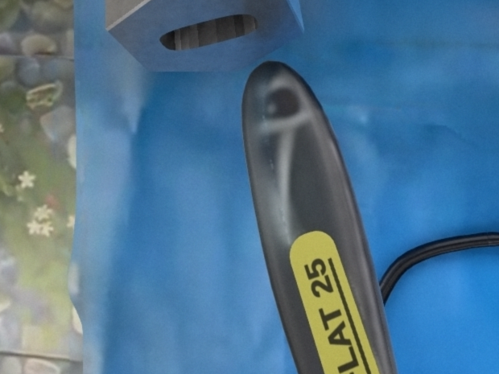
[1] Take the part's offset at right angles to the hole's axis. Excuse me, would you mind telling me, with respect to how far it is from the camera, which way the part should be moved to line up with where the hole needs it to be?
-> Nearer the camera
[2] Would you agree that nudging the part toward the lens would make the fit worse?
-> No
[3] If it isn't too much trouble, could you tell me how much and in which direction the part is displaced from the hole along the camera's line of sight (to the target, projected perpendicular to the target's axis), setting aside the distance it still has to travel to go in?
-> 10.9 mm away from the camera
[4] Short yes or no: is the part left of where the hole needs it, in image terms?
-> No
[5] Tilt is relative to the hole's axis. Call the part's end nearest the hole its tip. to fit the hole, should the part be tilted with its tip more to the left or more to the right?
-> right
